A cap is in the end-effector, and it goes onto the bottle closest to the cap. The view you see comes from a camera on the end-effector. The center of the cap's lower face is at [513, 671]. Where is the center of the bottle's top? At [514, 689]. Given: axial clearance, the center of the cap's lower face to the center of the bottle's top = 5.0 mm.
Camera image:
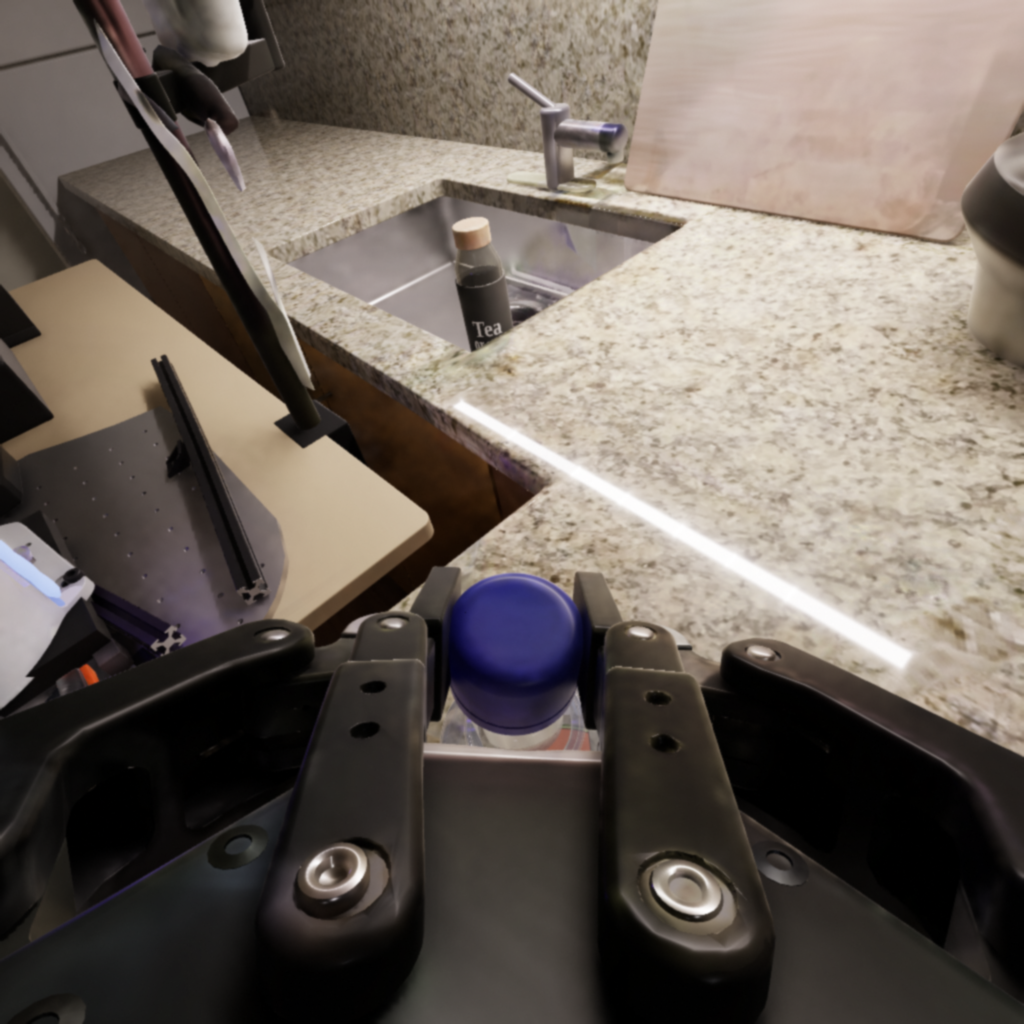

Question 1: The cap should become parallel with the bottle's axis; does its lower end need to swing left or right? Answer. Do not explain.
Right

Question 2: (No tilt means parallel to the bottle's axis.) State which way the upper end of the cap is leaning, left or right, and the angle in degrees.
Right, 9 degrees

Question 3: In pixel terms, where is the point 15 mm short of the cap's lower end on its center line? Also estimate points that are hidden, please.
[514, 640]

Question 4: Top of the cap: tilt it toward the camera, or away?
Away

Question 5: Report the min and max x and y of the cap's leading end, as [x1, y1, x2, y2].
[449, 617, 577, 736]

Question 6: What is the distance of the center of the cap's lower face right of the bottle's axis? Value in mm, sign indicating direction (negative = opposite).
1.1

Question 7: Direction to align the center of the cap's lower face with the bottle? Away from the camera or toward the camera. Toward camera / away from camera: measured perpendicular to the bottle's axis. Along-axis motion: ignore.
Toward

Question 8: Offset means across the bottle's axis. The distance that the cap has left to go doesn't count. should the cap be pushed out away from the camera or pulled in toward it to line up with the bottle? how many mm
pulled in toward the camera, 1.9 mm

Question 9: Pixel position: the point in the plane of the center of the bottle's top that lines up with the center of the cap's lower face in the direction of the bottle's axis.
[516, 681]

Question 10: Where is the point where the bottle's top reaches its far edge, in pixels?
[500, 646]

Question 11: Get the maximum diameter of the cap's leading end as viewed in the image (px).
129

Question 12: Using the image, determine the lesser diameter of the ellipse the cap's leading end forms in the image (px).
119

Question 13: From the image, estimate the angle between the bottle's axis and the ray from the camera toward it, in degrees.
27
